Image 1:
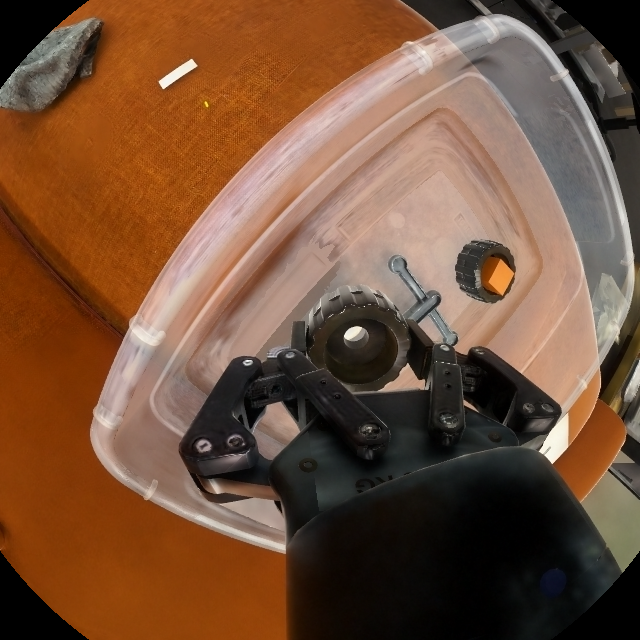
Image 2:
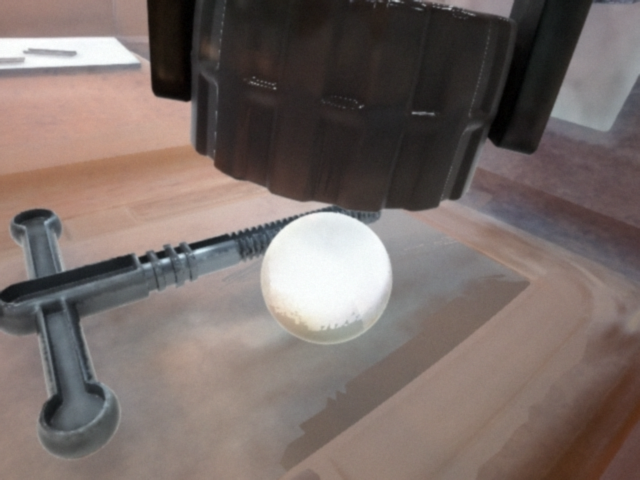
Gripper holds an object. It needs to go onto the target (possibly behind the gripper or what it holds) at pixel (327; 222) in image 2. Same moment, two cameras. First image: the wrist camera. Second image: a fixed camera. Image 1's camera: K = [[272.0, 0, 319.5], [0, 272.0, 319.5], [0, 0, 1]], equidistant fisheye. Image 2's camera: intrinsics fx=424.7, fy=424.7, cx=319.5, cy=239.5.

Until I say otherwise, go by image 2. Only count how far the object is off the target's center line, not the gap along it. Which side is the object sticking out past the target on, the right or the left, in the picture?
right

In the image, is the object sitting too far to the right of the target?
Yes

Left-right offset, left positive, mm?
-0.8 mm

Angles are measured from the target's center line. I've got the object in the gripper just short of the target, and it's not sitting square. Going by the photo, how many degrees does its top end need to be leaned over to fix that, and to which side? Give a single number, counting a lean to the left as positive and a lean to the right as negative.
9°

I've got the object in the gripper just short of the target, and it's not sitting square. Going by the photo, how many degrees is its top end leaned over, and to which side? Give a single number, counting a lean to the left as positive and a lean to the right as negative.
-9°

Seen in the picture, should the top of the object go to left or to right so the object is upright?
left

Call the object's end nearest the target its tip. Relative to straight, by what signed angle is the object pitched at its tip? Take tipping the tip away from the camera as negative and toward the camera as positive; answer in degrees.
+3°

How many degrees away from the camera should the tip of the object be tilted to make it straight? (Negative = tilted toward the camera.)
3°

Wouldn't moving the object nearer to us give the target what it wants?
No
